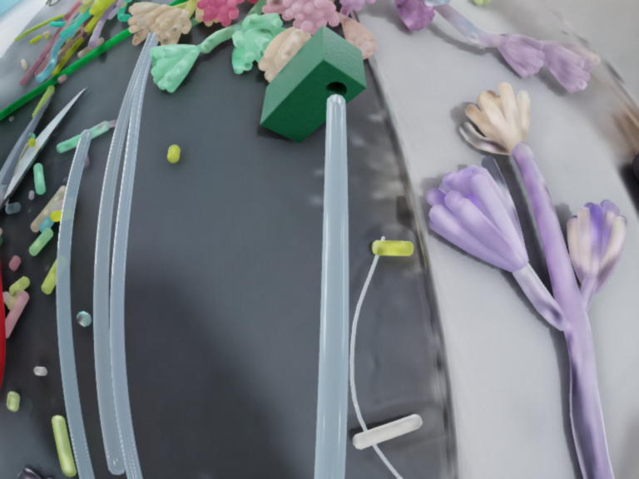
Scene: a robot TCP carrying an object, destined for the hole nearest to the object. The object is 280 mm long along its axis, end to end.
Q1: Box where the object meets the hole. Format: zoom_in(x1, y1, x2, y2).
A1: zoom_in(270, 70, 370, 170)
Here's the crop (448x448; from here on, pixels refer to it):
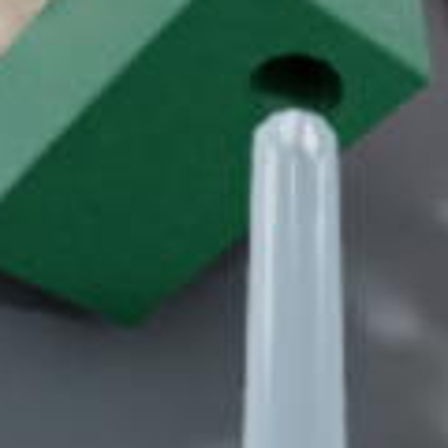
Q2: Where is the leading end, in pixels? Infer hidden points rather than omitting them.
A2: (294, 126)
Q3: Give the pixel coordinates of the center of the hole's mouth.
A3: (295, 89)
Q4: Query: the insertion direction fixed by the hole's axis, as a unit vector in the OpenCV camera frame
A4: [0.01, -0.92, 0.39]
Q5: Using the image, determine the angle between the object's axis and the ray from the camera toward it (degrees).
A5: 38°
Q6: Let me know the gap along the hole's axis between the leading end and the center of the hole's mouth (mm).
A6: 3.8 mm
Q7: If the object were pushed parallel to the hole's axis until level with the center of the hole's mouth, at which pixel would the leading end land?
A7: (293, 97)
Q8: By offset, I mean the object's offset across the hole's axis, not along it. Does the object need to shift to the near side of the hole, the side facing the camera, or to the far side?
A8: near
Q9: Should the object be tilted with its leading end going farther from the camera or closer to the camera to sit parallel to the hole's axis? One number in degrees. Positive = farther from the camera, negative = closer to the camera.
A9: -4
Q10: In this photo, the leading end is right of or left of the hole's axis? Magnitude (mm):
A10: left, 0.2 mm
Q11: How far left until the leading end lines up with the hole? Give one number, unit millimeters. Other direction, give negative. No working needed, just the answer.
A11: -0.2
